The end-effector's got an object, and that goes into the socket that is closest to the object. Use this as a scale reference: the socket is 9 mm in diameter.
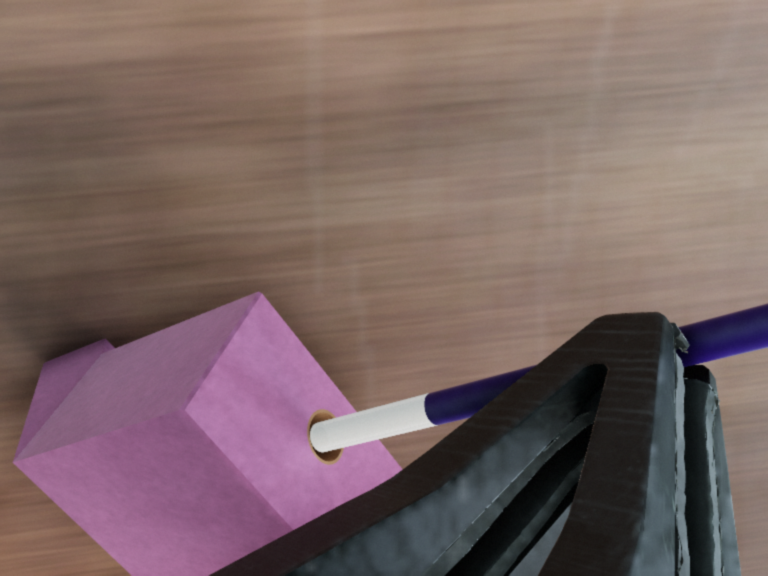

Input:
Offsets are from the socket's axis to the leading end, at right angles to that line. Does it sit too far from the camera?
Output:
No.

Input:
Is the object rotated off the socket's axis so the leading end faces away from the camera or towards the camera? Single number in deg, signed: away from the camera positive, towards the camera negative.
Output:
+3

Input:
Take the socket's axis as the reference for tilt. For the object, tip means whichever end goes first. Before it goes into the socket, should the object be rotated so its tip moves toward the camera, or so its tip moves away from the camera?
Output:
It should be rotated so its tip moves toward the camera.

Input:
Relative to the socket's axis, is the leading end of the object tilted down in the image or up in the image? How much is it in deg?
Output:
0°

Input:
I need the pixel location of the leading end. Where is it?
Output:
(320, 437)

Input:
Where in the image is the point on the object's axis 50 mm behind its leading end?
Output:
(563, 376)

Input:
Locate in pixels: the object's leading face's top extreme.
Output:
(317, 422)

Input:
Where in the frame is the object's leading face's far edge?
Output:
(330, 434)

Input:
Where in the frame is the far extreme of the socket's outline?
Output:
(341, 432)

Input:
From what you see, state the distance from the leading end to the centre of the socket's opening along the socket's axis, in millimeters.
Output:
1 mm

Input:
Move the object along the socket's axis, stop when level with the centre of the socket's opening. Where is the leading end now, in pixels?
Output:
(317, 438)
